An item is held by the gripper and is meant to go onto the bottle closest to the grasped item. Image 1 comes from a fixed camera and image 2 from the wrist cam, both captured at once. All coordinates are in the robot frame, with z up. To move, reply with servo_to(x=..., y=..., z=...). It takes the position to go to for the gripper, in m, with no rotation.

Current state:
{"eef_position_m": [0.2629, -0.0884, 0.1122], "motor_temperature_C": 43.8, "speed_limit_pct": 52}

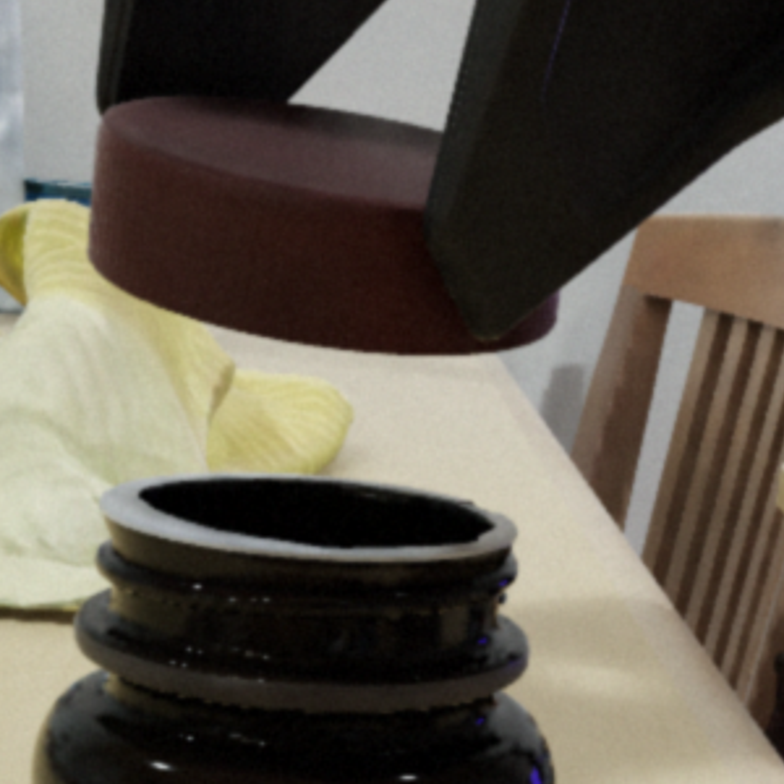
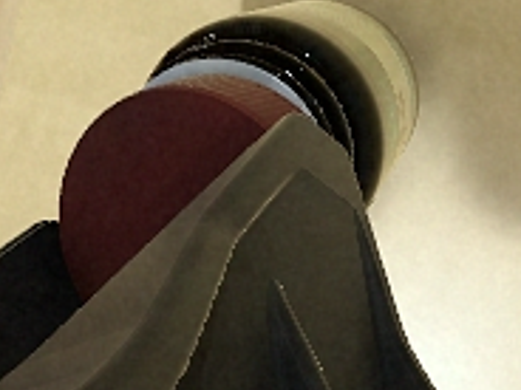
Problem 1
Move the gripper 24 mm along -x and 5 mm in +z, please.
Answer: servo_to(x=0.2389, y=-0.0884, z=0.1172)
